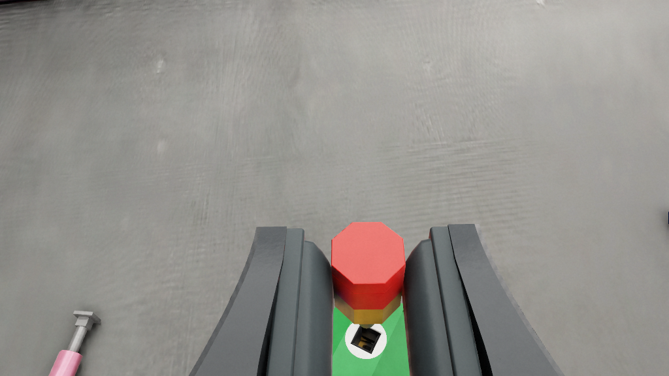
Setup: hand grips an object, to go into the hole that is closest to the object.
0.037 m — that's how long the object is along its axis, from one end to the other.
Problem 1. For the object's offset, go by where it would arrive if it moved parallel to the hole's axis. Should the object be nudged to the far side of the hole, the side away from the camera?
Yes

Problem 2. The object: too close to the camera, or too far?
Too close

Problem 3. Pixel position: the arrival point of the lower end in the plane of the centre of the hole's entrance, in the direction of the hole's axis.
[366, 349]

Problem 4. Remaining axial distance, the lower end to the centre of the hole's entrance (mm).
20.3 mm

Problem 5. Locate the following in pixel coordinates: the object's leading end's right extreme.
[374, 322]

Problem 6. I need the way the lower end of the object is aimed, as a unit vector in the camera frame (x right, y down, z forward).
[0.04, 0.63, 0.77]

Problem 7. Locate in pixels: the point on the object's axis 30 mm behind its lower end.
[367, 267]

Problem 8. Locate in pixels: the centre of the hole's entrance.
[366, 338]

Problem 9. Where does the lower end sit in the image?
[366, 322]

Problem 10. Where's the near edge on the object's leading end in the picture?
[366, 330]

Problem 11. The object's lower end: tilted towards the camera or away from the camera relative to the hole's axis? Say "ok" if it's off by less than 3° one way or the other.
ok
